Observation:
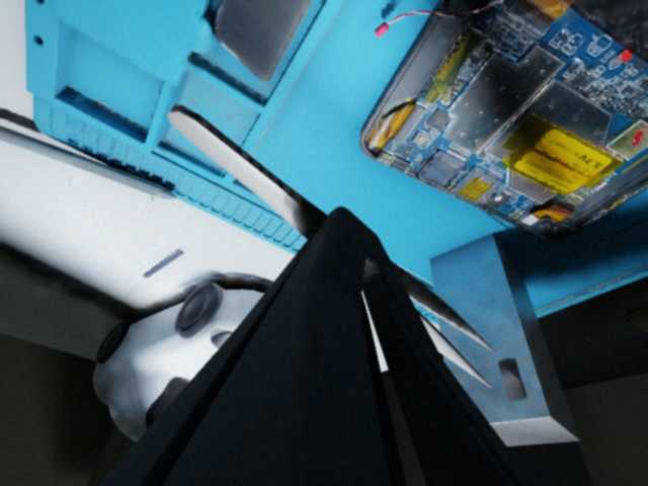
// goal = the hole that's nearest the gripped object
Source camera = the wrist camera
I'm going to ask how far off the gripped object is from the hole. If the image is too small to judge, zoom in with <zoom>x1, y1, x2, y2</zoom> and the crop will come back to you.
<zoom>380, 280, 520, 420</zoom>
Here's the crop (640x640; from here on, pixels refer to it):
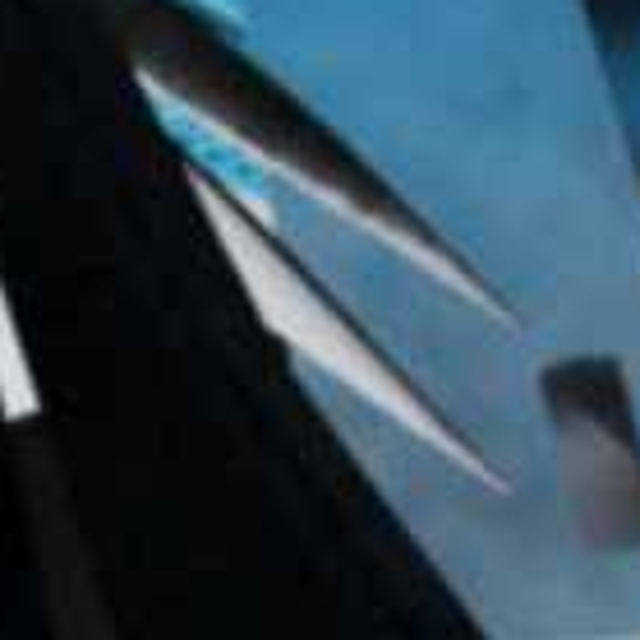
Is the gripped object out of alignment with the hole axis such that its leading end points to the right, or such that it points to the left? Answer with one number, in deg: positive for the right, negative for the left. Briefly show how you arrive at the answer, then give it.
Leading end at x=522, y=411
50 mm back along its center line: x=204, y=155
If it were straight, that would be at x=203, y=150
The difference has a component of 0.4 px to the left
At about 14.41 px/mm, that's 0.4 / 14.41 = 0.0 mm
Its rear end leans asin(0.0 / 50) = 0° that way
Final answer: 0
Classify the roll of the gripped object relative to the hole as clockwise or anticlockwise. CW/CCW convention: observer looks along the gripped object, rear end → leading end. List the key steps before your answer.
Across its leading end, its midline runs from x=516, y=497 to x=528, y=328
Matched to the hole, that would run from x=542, y=497 to x=503, y=330
So it's rolled about 17° clockwise
Final answer: clockwise
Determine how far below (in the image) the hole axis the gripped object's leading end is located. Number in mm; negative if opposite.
+0.3
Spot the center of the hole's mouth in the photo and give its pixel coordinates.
x=599, y=450
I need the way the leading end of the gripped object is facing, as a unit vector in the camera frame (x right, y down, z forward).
[0.68, 0.53, 0.52]
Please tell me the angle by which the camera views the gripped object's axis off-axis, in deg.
27
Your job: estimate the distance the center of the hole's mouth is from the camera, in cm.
16.4 cm
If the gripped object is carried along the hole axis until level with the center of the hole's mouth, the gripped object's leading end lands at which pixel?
x=581, y=459
